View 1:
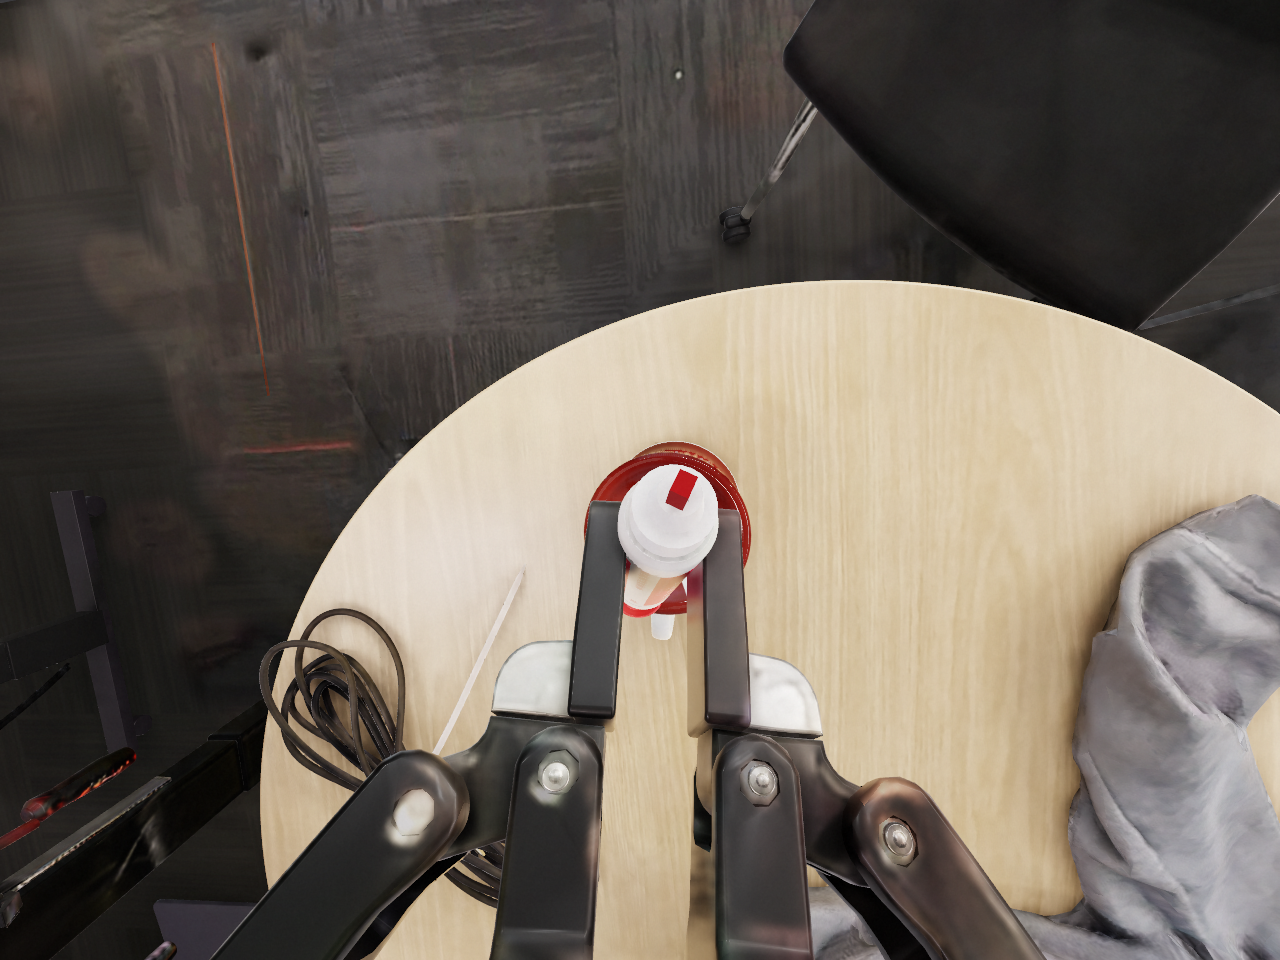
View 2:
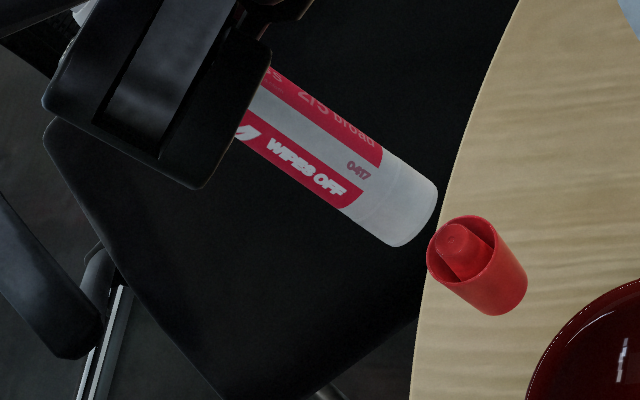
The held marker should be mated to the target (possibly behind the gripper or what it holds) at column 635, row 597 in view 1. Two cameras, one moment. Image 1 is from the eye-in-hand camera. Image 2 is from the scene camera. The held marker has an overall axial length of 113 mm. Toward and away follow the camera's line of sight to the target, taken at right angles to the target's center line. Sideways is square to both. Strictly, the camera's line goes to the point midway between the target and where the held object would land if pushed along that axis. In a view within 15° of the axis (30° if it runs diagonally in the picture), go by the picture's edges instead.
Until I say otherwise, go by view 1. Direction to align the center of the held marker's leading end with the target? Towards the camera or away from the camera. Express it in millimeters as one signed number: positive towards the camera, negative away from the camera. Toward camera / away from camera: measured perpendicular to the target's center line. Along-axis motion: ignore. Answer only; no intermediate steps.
-8.5

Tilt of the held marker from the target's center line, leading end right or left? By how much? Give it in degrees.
0°

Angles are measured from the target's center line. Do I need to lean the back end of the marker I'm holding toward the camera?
No.

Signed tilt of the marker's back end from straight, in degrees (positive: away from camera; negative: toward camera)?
-26°

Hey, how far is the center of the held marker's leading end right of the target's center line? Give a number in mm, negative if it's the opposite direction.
0.5

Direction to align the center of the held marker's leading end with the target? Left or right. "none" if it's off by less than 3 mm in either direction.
none
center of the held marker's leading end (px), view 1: (643, 580)
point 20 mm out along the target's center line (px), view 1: (626, 620)
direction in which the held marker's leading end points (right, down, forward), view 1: [-0.04, 0.29, 0.96]
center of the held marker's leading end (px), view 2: (413, 215)
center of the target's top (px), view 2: (450, 239)
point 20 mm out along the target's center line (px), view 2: (410, 201)
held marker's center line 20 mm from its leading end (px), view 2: (348, 170)
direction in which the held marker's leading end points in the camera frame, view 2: [0.77, 0.53, 0.36]
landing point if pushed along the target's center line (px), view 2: (425, 227)
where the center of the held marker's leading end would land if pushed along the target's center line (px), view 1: (645, 574)
